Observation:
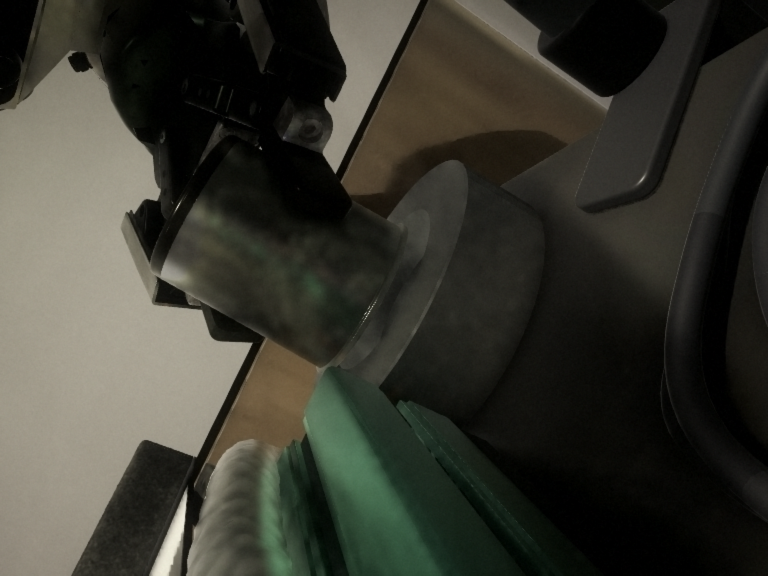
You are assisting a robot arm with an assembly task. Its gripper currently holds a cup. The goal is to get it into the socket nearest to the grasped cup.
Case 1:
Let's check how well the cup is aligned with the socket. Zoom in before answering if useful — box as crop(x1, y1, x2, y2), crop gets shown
crop(100, 130, 540, 570)
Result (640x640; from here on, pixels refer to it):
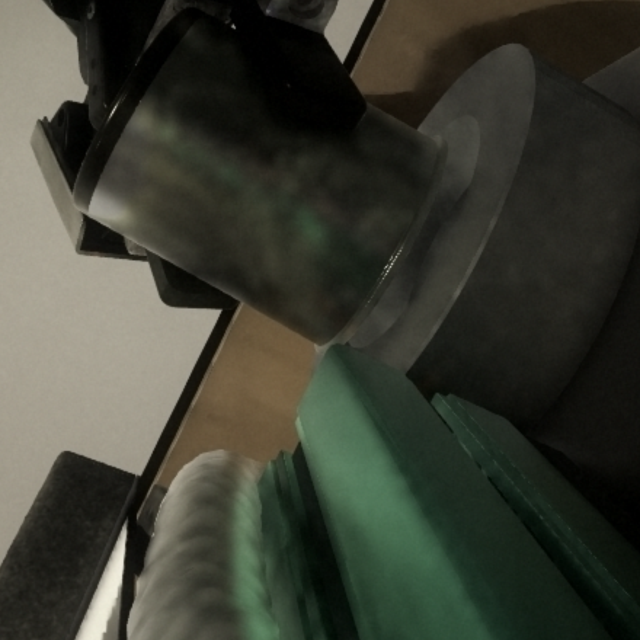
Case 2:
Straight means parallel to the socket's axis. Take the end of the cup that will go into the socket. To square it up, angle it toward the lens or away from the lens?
Away from the lens
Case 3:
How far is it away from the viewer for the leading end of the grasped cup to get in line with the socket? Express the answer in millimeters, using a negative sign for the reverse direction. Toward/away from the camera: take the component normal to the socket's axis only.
-1.3
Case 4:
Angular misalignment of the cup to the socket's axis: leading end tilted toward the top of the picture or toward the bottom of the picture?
Down
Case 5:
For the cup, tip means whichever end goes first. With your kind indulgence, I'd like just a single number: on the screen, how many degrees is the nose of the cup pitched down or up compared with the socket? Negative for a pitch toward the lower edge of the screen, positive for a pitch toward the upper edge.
-3°
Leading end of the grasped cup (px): (383, 245)
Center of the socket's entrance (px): (408, 229)
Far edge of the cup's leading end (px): (365, 235)
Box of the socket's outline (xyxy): [345, 115, 479, 347]
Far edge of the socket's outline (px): (381, 217)
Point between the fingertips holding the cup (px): (265, 225)
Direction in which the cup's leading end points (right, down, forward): [0.85, 0.49, 0.21]
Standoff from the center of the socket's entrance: 3.6 mm
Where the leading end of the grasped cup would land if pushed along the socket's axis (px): (395, 251)
